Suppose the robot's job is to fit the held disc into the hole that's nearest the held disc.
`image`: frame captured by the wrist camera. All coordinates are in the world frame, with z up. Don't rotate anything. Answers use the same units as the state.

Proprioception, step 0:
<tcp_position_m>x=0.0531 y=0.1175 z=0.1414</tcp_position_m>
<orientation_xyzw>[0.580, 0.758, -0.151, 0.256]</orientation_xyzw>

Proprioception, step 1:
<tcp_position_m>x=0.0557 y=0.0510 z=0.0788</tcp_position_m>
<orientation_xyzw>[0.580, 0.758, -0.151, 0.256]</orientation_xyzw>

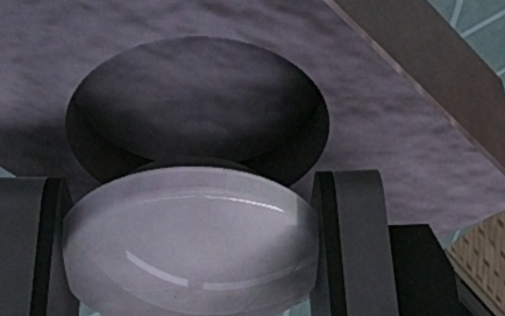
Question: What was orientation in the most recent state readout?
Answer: [0.580, 0.758, -0.151, 0.256]

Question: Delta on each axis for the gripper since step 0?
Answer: x=0.0026 y=-0.0665 z=-0.0626
